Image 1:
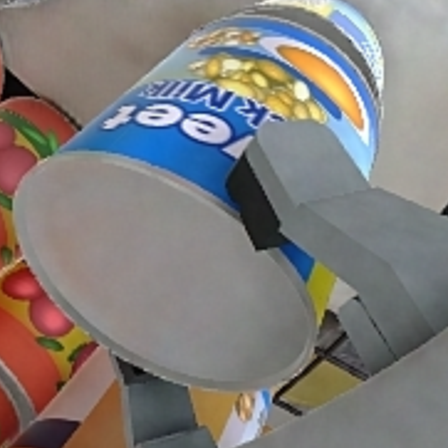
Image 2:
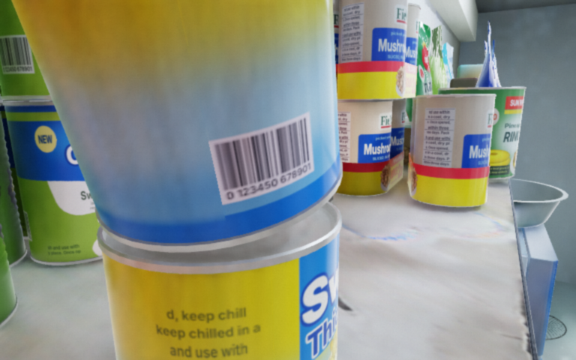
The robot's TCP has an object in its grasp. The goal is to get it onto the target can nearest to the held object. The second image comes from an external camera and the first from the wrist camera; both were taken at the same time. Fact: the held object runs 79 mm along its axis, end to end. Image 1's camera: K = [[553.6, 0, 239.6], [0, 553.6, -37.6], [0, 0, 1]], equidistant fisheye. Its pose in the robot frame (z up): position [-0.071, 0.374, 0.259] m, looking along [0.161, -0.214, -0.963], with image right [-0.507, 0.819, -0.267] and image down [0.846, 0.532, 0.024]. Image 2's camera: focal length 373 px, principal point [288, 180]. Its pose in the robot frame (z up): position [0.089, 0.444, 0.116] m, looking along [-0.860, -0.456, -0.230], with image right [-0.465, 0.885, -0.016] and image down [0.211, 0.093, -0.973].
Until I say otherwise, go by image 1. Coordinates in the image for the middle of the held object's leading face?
[265, 121]
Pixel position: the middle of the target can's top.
[273, 111]
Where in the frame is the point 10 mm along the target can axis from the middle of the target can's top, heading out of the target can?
[266, 120]
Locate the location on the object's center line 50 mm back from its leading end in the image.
[201, 218]
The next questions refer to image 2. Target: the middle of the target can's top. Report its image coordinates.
[225, 213]
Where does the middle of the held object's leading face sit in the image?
[223, 177]
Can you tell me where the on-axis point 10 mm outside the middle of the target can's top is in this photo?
[223, 183]
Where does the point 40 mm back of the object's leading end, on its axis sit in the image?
[196, 46]
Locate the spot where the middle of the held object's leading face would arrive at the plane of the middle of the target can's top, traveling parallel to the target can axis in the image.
[225, 213]
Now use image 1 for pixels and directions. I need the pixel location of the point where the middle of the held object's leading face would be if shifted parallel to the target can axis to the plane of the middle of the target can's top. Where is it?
[273, 111]
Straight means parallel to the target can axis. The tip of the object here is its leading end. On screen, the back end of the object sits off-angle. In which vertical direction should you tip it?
Up
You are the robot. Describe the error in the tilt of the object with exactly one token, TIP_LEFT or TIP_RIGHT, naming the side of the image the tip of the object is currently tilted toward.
TIP_RIGHT
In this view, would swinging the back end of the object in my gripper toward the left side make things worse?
Yes
